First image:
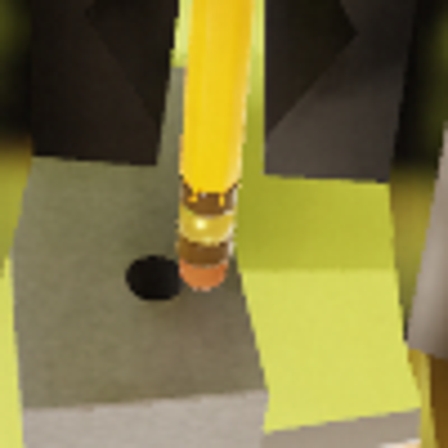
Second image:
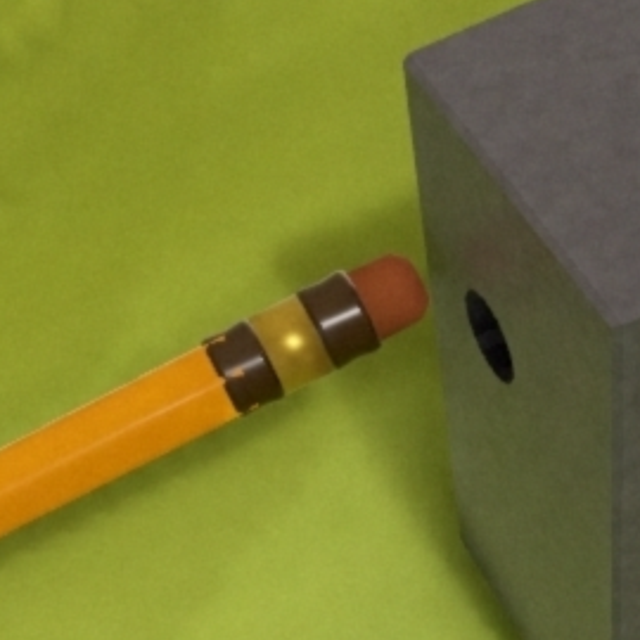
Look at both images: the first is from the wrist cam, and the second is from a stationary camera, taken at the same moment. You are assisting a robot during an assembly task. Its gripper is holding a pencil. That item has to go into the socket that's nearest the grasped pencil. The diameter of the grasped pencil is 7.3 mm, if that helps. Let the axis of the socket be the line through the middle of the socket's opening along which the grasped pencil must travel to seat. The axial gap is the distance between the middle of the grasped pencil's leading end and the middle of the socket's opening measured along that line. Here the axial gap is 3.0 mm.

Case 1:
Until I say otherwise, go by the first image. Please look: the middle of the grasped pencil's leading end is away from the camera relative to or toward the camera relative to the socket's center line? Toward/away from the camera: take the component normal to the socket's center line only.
Toward
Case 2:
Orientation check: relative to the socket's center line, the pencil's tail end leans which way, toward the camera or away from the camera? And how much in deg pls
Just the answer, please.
Away, 7°
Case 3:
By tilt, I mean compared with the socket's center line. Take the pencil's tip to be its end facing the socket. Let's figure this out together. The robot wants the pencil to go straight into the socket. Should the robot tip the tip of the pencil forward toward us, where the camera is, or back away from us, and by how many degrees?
Back away from us, 7 degrees.
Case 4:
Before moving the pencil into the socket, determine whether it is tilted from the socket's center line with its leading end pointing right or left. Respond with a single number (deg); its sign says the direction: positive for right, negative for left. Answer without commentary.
1
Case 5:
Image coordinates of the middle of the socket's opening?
(155, 278)
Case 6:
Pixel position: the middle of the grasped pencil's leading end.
(202, 279)
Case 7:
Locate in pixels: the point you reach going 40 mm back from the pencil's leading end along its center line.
(221, 26)
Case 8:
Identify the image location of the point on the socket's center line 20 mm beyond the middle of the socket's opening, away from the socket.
(161, 176)
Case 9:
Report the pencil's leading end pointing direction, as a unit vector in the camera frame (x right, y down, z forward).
[-0.06, 0.90, 0.44]
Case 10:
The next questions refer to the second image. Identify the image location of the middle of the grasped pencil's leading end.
(419, 279)
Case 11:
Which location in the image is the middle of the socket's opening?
(489, 336)
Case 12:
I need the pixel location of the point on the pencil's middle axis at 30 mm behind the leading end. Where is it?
(90, 446)
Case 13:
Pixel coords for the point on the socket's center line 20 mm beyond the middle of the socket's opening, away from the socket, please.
(260, 434)
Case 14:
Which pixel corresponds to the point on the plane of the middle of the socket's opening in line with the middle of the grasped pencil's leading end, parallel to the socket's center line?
(454, 264)
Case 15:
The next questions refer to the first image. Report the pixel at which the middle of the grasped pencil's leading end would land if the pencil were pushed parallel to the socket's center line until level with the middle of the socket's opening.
(200, 293)
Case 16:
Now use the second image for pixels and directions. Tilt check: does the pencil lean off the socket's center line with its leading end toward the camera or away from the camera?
Toward
